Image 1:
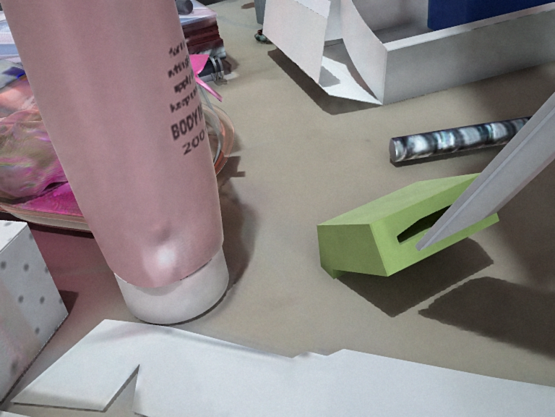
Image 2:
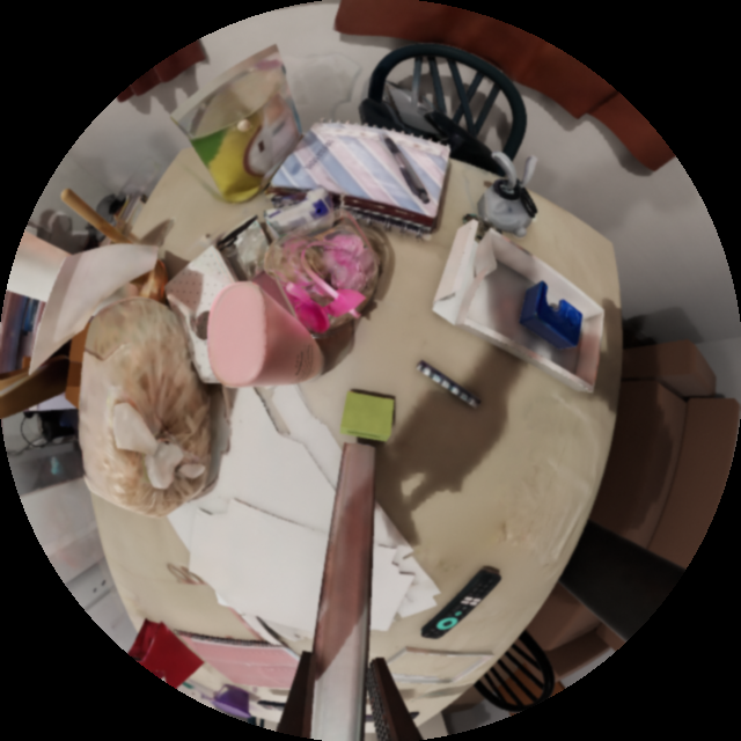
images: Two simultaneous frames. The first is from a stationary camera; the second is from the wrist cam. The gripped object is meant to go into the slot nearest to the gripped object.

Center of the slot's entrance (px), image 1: (437, 218)
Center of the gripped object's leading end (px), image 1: (455, 227)
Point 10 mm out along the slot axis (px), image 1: (458, 218)
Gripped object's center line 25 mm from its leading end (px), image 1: (496, 185)
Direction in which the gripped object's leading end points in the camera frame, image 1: [-0.17, 0.47, 0.87]
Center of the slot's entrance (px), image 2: (364, 434)
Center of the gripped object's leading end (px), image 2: (360, 444)
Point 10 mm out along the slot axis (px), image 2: (363, 444)
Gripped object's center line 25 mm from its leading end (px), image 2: (358, 464)
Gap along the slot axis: 10 mm
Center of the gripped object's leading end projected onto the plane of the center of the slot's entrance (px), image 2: (361, 434)
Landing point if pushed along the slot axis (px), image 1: (433, 227)
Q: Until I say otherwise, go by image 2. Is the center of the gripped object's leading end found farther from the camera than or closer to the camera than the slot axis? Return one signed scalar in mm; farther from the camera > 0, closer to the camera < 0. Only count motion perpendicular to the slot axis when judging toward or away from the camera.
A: 2
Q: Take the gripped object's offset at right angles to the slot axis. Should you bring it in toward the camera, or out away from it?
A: In toward the camera
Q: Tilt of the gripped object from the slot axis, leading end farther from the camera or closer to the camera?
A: Farther
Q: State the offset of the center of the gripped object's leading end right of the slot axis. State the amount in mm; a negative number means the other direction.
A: -3
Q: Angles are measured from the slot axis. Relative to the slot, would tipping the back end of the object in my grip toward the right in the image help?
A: No
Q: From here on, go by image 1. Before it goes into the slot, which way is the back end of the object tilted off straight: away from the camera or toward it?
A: The back end is tilted 10° toward the camera.
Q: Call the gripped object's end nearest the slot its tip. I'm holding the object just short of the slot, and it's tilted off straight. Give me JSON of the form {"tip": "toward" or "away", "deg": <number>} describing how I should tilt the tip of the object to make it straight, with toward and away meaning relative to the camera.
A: {"tip": "toward", "deg": 10}
